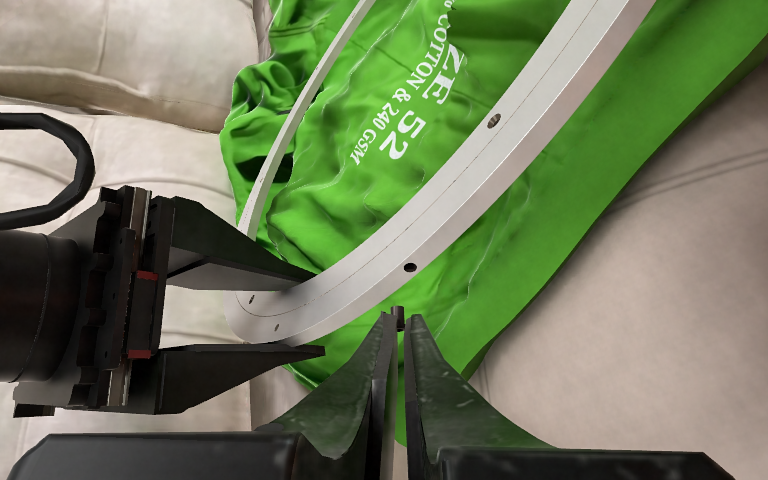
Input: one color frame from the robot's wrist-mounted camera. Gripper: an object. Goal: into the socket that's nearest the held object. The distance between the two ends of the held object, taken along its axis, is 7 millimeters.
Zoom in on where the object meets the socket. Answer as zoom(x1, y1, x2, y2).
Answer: zoom(340, 260, 440, 360)
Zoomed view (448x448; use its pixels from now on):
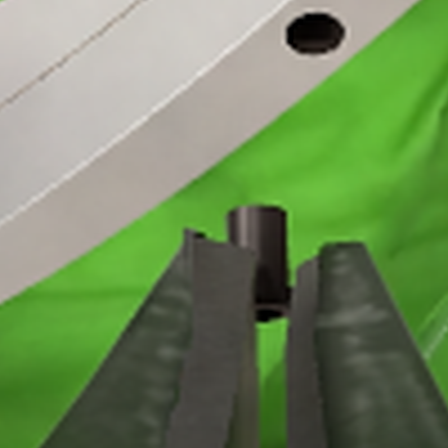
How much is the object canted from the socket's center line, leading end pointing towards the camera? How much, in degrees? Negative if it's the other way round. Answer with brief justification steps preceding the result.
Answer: If it were straight, the object would be seen about 49° from end-on
It's seen about 70° from end-on
Its rear end leans 70 - 49 = 21° away from the camera, so its leading end points towards the camera
Final answer: 21
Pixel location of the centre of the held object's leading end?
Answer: (256, 214)
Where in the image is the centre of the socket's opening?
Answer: (315, 34)
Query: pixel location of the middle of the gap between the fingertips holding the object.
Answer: (264, 229)
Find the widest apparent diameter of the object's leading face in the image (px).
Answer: 60 px
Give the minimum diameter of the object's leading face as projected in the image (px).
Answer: 20 px
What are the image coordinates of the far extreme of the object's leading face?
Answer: (257, 224)
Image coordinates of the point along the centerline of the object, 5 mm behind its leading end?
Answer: (259, 284)
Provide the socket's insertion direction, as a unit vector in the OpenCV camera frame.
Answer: [-0.01, -0.66, 0.75]
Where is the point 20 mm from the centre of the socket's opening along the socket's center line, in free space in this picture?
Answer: (329, 241)
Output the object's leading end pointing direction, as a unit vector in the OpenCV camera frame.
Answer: [-0.03, -0.89, 0.46]
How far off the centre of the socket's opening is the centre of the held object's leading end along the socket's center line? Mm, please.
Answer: 17.4 mm
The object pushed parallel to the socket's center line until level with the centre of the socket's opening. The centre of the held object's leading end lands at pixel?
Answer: (248, 36)
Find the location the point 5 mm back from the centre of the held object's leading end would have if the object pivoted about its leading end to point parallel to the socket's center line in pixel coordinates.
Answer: (258, 271)
